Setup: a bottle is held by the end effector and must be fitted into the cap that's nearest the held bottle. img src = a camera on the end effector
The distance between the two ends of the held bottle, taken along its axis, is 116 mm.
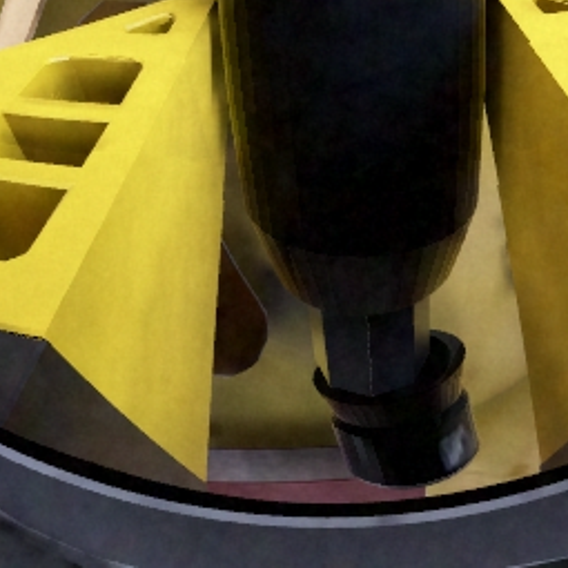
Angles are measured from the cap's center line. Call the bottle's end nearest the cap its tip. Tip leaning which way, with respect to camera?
Away from the camera.

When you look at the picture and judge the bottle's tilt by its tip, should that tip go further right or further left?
The tip should go further right.

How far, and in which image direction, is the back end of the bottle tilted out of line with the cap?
7° to the right

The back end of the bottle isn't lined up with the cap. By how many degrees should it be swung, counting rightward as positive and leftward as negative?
-7°

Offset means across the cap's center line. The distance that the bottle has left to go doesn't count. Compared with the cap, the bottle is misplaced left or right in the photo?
Left

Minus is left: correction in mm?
2.5 mm

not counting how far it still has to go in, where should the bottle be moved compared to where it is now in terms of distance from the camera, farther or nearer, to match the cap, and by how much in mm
farther, 1.5 mm
